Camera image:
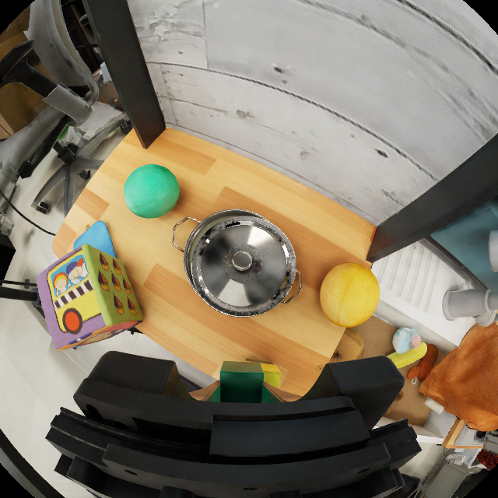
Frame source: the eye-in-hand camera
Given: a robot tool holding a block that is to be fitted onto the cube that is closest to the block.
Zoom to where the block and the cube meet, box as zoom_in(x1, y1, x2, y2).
zoom_in(160, 300, 310, 450)
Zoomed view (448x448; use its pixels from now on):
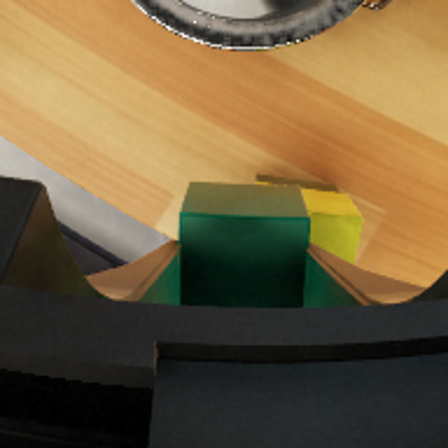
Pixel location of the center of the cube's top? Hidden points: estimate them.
(300, 260)
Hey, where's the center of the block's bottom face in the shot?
(242, 234)
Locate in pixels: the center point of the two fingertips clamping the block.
(237, 255)
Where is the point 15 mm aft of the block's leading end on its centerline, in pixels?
(242, 253)
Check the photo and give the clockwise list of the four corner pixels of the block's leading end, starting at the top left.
(188, 180), (300, 184), (295, 283), (185, 279)
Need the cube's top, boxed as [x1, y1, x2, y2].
[236, 203, 364, 313]
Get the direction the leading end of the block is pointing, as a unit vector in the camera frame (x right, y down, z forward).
[-0.03, 0.23, 0.97]
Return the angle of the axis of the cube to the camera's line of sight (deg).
21
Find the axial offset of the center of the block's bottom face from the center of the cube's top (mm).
4.0
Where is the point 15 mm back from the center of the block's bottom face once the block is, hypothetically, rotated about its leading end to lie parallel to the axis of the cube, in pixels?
(241, 252)
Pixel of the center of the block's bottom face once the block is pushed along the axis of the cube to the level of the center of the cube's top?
(242, 229)
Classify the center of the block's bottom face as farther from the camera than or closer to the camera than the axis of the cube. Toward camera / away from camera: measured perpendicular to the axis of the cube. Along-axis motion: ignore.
Closer
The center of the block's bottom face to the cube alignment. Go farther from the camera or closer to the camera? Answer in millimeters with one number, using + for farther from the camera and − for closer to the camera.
10.9
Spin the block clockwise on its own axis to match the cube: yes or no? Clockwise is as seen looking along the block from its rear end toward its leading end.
Yes
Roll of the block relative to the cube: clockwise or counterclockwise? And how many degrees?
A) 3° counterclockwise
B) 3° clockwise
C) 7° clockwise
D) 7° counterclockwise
D
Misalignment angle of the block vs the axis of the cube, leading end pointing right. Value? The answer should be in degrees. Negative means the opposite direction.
0
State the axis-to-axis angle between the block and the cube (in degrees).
1
